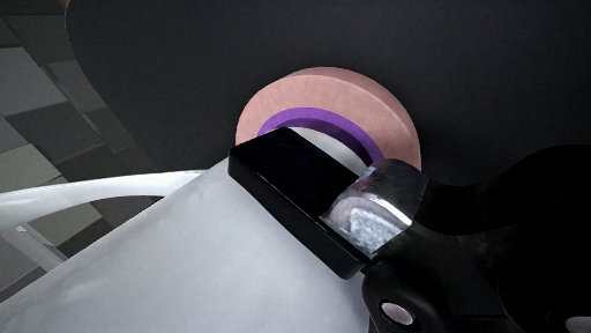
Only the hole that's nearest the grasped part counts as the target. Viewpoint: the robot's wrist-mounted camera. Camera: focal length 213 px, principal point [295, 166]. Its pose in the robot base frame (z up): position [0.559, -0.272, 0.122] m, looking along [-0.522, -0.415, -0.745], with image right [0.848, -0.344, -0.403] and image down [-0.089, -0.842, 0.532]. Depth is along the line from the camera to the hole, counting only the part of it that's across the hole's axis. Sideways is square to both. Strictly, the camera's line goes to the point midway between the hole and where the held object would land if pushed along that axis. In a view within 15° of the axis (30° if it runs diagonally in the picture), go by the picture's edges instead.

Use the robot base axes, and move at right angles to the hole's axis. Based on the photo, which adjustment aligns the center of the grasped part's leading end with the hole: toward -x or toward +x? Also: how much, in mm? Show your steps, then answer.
Move to the right ≈ -0.8 mm, along [0.73, -0.69, 0.00]
Move further from the camera ≈ 8.8 mm, along [-0.69, -0.73, 0.00]
x: -0.8 × 0.73 + 8.8 × -0.69 = -6.7 mm
Answer: -x, 6.7 mm

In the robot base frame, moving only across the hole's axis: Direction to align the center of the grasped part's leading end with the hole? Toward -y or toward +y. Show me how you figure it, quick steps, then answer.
Move to the right ≈ -0.8 mm, along [0.73, -0.69, 0.00]
Move further from the camera ≈ 8.8 mm, along [-0.69, -0.73, 0.00]
y: -0.8 × -0.69 + 8.8 × -0.73 = -5.9 mm
Answer: -y

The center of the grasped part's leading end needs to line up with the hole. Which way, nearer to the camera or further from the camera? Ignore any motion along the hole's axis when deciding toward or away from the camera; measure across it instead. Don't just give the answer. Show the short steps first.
Leading end at [306, 188], hole at [313, 174]
Gap along the axis ≈ 22.0 mm
Pushed straight in, it lands at [320, 165]
Its miss has a component of 11.1 px nearer to the camera
Scale that way ≈ 1.27 px/mm
Offset = 11.1 / 1.27 = 8.7 mm
Answer: further

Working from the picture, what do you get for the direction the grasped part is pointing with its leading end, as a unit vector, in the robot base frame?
[0.02, 0.00, -1.00]

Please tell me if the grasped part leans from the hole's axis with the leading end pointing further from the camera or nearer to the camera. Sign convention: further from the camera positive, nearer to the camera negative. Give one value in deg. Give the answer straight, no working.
-1

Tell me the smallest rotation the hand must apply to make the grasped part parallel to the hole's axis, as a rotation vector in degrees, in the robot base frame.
[0, 1, 0]

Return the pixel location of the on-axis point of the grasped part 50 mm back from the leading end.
[251, 276]

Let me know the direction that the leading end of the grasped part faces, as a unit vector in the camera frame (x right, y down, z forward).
[0.42, -0.53, 0.73]

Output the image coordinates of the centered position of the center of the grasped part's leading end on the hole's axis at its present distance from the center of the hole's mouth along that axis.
[299, 197]

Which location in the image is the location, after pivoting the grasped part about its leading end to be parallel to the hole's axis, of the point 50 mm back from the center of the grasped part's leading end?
[253, 276]
